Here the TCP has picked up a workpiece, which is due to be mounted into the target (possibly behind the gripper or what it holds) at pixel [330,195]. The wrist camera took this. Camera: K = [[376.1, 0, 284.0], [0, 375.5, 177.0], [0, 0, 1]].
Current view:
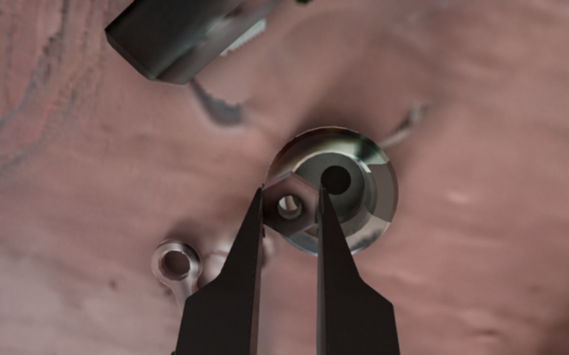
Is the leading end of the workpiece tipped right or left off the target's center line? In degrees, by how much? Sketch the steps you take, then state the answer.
Leading end at [289, 199]
10 mm back along its center line: [289, 208]
If it were straight, that would be at [286, 208]
The difference has a component of 3.4 px right
At about 4.1 px/mm, that's 3.4 / 4.1 = 0.8 mm
Its tail end leans asin(0.8 / 10) = 5° that way, so its leading end points left
Answer: left, 5 deg
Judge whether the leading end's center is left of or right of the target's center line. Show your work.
Leading end at [289, 199], target at [330, 195]
Gap along the axis ≈ 5.4 mm
Pushed straight in, it lands at [291, 195]
Its miss has a component of 39.1 px left
Scale that way ≈ 3.55 px/mm
Offset = 39.1 / 3.55 = 11.0 mm
Answer: left
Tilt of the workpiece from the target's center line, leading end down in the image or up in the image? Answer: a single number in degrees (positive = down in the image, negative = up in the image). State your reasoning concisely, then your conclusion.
Leading end at [289, 199]
10 mm back along its center line: [289, 208]
If it were straight, that would be at [286, 208]
The difference has a component of 0.3 px up in the image
At about 3.99 px/mm, that's 0.3 / 3.99 = 0.1 mm
Its tail end leans asin(0.1 / 10) = 1° that way, so its leading end points down in the image
Answer: 1
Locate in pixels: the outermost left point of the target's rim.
[285, 194]
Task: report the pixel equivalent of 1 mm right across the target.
3.6
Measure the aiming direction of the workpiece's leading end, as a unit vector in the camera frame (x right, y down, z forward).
[0.02, -0.16, 0.99]
